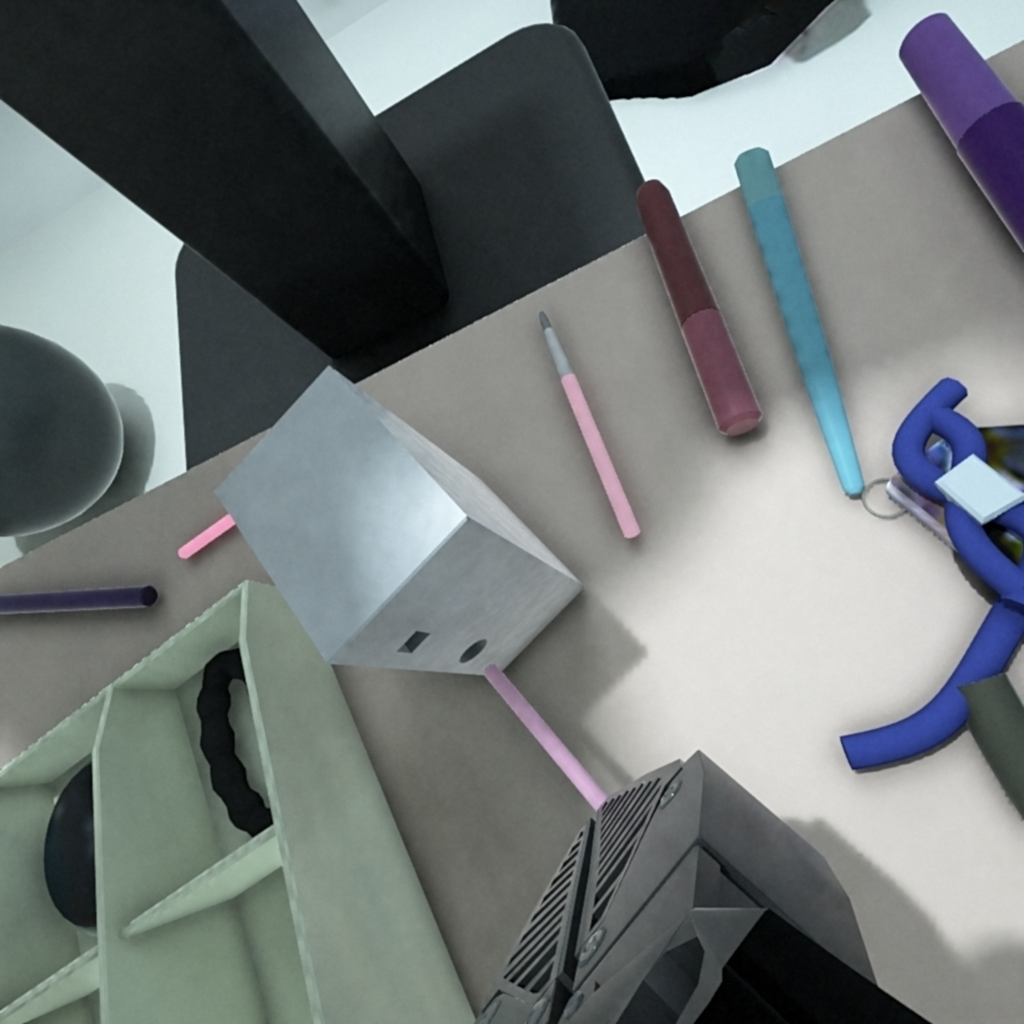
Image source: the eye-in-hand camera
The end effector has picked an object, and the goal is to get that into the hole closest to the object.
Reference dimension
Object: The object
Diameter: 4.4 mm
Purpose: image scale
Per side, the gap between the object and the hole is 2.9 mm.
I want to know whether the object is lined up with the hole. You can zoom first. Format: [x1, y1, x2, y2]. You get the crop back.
[410, 590, 580, 760]
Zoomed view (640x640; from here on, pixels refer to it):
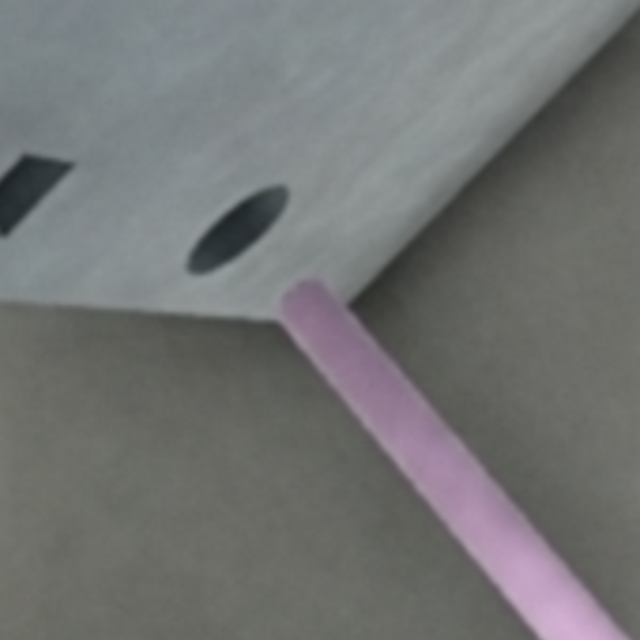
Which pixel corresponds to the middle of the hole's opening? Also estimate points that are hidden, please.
(238, 230)
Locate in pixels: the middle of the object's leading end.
(296, 294)
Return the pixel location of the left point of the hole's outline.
(187, 273)
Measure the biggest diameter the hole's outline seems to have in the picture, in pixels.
131 px
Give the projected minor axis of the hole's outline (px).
43 px
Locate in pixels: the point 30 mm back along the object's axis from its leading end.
(543, 589)
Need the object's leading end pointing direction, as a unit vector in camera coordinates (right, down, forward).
[-0.60, -0.54, 0.59]
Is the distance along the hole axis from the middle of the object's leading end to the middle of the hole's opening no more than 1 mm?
No
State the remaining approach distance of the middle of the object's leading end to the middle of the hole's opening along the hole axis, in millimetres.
6.8 mm
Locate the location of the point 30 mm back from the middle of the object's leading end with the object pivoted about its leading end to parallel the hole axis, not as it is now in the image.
(549, 609)
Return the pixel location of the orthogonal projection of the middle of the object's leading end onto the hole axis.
(290, 295)
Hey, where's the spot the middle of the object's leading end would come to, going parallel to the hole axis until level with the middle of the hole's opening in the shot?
(244, 229)
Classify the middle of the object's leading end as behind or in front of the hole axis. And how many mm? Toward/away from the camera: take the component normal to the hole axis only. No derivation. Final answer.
Behind, 0.7 mm
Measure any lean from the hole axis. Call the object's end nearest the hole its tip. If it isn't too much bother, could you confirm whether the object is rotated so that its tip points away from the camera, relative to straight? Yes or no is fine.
Yes
